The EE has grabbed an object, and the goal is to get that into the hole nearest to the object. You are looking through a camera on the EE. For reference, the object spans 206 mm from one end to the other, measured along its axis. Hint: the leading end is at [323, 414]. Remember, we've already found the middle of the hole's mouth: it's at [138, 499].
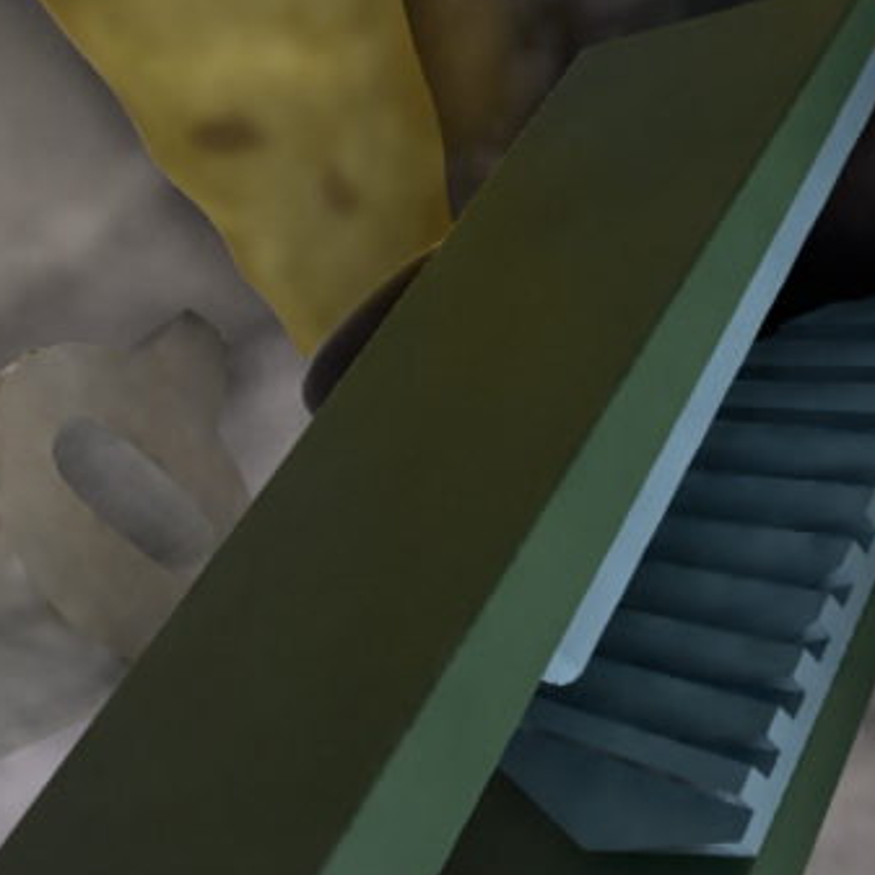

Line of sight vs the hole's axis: 50°
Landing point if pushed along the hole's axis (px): [173, 499]
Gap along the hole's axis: 20.7 mm
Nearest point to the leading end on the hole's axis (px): [291, 410]
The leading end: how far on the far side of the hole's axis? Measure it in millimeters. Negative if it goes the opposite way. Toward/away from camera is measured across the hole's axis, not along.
4.5
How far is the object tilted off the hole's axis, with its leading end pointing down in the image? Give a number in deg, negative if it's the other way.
-4
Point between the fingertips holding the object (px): [796, 180]
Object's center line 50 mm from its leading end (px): [825, 186]
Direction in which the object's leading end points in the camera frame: [-0.79, 0.32, 0.52]
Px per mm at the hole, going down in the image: 10.0
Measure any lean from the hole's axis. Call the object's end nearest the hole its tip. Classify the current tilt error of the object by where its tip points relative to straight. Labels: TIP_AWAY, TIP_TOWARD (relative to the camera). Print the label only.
TIP_AWAY
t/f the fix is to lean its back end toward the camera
false
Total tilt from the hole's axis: 7°
